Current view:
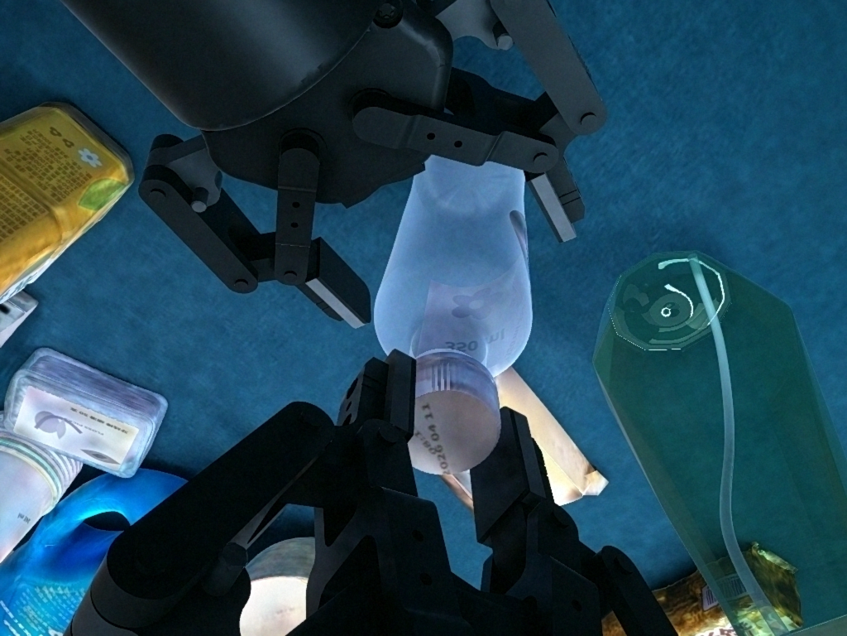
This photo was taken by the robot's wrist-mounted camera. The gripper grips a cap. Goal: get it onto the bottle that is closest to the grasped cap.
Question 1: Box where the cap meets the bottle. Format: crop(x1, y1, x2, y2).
crop(390, 300, 560, 470)
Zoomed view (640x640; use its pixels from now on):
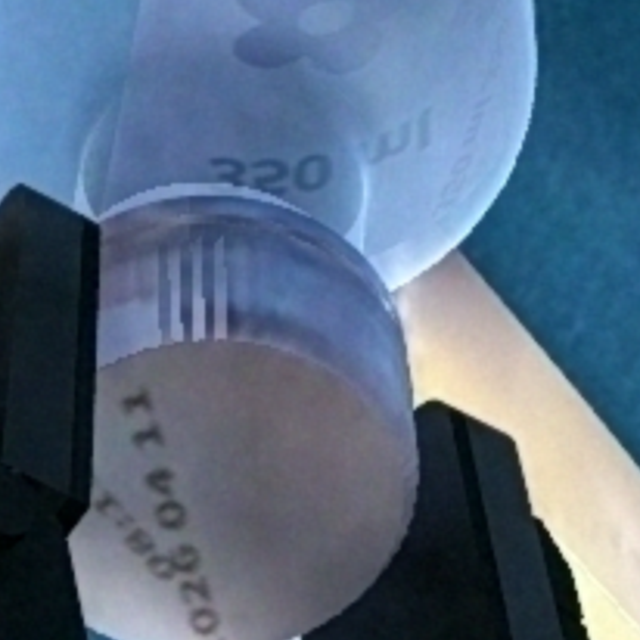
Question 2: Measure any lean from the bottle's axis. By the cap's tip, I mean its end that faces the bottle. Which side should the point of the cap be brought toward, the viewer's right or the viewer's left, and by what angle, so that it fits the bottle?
The viewer's right, 5°
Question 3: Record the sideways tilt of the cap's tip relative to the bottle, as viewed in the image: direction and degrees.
Left, 5°
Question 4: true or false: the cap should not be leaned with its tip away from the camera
true
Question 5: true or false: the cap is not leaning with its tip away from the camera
false
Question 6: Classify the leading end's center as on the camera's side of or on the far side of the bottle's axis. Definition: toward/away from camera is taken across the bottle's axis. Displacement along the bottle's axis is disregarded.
far side
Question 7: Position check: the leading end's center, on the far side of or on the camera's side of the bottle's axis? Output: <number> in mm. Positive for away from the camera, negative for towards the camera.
2.0
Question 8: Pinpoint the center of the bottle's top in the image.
(208, 304)
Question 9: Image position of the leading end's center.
(204, 368)
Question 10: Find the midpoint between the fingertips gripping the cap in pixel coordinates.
(203, 437)
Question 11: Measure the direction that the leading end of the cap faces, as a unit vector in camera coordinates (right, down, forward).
[-0.02, -0.46, 0.89]
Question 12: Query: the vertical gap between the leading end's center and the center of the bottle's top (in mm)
5.8 mm
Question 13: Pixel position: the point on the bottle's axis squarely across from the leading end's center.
(205, 349)
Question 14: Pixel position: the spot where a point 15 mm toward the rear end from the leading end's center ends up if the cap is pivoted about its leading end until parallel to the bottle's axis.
(194, 496)
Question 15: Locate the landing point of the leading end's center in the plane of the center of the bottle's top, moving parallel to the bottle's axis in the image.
(207, 323)
